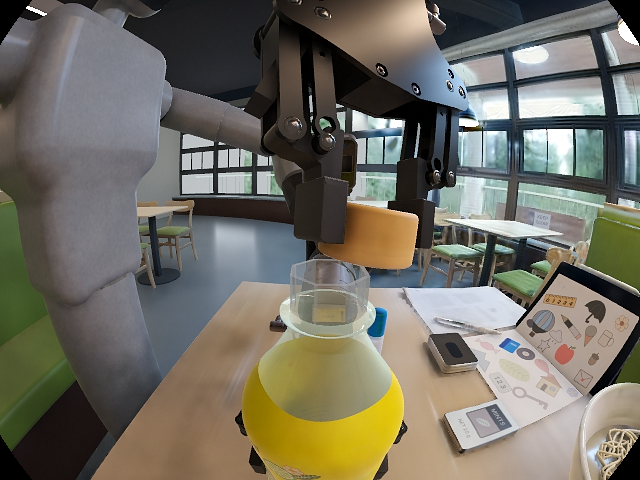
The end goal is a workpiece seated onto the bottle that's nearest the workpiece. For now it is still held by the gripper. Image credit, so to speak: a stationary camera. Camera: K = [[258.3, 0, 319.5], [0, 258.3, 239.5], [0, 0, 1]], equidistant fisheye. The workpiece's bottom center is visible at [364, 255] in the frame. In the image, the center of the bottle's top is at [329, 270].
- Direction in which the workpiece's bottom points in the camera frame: [-0.15, 0.98, 0.15]
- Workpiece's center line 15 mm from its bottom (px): [372, 211]
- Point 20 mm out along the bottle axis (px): [331, 207]

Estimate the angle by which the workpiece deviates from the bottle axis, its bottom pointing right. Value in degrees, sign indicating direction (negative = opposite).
-6

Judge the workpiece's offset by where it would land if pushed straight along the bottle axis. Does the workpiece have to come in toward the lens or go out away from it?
in

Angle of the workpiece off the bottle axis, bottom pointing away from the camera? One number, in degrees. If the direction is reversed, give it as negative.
-5

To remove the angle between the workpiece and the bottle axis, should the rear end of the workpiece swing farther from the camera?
No
